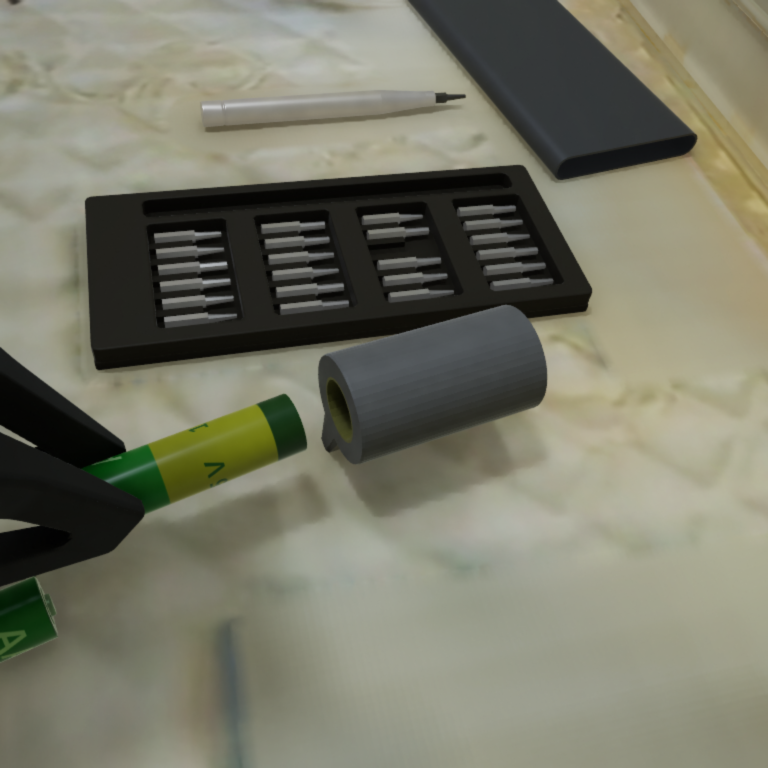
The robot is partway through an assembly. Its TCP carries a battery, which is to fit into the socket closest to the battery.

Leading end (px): (295,421)
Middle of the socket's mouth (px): (339,410)
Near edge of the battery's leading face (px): (302,419)
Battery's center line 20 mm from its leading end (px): (212,453)
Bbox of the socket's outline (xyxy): [327, 379, 351, 440]
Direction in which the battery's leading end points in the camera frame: [0.88, -0.34, 0.34]
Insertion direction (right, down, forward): [0.91, -0.27, 0.33]

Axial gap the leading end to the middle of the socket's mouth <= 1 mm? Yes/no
No
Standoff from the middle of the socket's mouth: 0.0113 m
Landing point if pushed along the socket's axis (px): (341,408)

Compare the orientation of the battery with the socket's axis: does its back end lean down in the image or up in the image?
Down

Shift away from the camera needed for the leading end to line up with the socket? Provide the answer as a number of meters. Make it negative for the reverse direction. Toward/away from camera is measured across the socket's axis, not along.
+0.0023
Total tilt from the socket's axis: 4°
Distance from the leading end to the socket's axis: 0.0023 m
